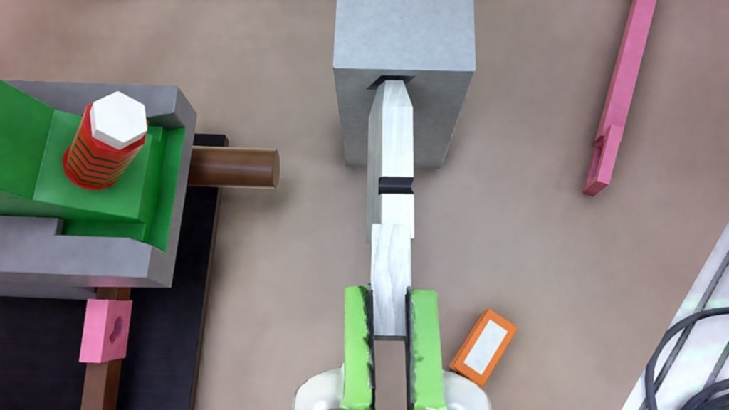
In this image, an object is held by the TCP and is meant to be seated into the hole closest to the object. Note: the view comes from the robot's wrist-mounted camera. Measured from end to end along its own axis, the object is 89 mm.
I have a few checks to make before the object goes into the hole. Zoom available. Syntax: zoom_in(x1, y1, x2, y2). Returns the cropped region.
zoom_in(290, 40, 500, 250)
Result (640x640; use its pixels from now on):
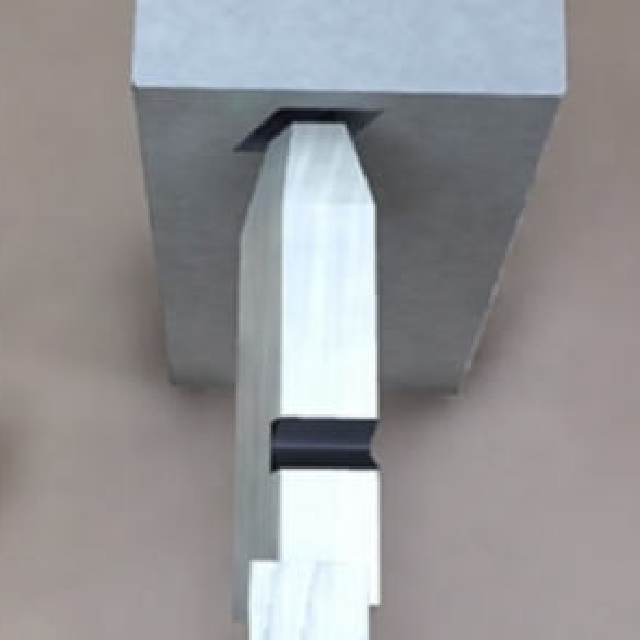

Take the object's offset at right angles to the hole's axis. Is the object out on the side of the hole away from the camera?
No

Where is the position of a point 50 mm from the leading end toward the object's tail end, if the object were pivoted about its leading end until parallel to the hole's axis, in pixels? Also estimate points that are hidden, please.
(298, 542)

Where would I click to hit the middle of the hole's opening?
(306, 131)

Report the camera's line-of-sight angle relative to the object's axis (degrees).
57 deg

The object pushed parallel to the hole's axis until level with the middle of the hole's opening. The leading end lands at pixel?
(307, 124)

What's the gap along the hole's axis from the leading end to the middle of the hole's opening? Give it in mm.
0.9 mm

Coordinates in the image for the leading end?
(307, 131)

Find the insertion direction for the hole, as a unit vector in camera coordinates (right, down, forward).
[0.03, -0.96, 0.29]

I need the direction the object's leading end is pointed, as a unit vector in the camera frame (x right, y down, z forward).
[0.02, -0.94, 0.34]

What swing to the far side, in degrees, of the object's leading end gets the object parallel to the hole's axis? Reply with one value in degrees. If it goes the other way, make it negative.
-3

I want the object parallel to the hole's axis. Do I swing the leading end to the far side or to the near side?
near side

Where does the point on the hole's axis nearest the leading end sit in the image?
(306, 138)

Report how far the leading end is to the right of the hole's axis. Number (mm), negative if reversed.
0.1

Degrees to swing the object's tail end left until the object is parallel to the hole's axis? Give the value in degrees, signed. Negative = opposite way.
1
